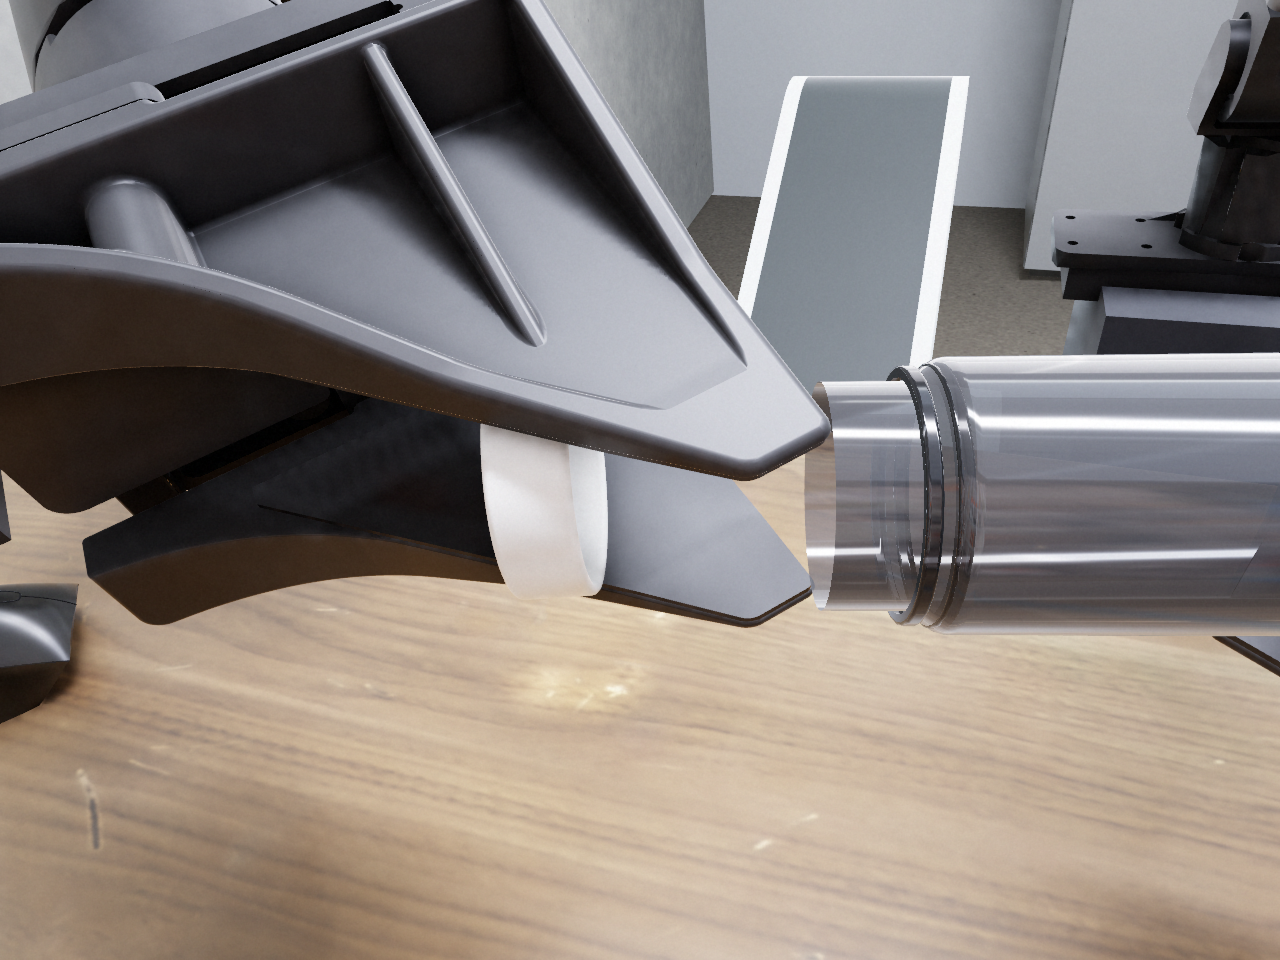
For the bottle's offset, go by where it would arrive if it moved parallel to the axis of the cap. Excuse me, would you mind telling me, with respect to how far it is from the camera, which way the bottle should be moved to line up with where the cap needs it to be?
Farther from the camera

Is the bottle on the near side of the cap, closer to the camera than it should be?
Yes

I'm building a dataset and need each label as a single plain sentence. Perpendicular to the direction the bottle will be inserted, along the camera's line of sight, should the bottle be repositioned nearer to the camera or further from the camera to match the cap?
It should be repositioned further from the camera.

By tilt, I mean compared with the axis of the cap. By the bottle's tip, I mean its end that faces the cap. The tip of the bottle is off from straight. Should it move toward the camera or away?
away

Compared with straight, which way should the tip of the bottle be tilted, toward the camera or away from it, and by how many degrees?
Away from the camera, 2°

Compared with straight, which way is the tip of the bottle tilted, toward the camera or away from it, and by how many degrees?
Toward the camera, 2°

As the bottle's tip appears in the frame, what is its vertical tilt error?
Tip tilted up

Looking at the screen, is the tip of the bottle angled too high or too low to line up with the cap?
Too high

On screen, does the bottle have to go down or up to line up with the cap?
Up
